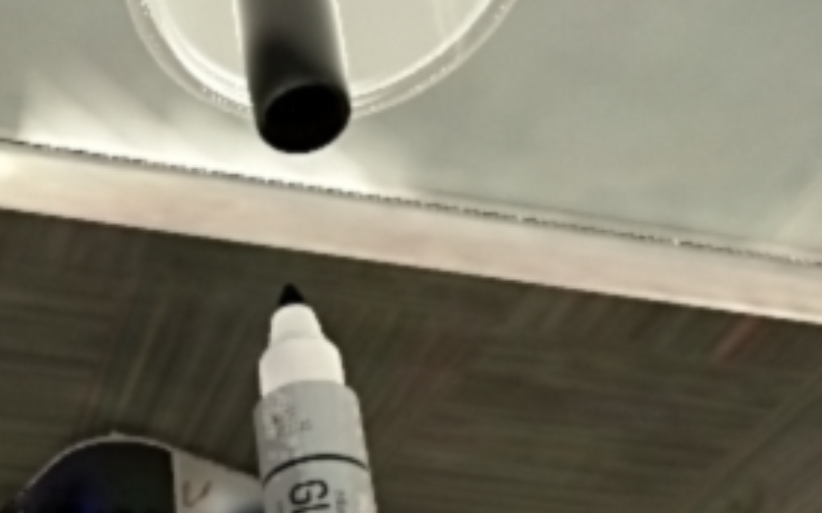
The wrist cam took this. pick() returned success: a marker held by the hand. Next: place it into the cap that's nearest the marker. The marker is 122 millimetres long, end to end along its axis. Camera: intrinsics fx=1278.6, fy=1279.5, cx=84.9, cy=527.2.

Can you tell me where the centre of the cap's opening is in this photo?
[303, 118]
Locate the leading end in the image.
[288, 285]
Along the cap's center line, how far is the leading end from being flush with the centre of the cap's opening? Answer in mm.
30 mm
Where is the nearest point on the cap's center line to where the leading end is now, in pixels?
[326, 248]
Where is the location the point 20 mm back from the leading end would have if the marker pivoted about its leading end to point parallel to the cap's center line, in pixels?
[303, 383]
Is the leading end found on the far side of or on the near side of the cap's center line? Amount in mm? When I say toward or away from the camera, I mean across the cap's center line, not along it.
7 mm to the far side
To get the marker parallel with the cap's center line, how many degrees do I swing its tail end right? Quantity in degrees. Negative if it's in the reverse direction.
1
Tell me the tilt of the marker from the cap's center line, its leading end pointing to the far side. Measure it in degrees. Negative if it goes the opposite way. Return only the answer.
-3
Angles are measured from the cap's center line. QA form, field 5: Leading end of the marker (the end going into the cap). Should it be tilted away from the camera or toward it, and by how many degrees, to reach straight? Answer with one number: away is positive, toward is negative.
3°
